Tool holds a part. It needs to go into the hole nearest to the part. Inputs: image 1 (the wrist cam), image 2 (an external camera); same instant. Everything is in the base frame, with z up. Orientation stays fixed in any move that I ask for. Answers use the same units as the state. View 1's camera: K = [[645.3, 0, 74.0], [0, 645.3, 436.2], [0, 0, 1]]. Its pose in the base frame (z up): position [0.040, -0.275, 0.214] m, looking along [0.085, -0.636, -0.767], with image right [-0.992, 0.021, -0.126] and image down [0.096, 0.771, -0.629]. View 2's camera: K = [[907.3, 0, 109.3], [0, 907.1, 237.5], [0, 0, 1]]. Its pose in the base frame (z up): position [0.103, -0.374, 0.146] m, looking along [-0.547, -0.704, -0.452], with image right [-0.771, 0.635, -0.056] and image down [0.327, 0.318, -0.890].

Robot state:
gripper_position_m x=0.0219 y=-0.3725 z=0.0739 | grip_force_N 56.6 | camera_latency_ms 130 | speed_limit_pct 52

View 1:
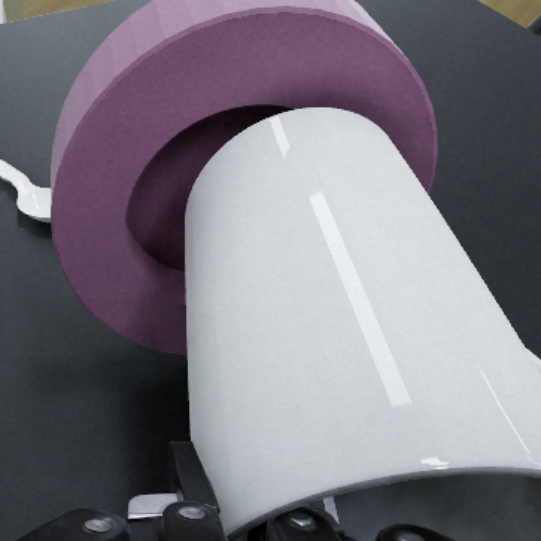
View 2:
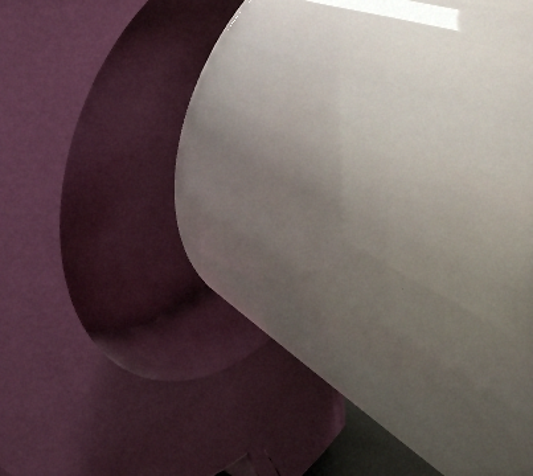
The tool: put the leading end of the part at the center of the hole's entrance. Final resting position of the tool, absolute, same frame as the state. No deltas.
x=0.0378 y=-0.3757 z=0.0685
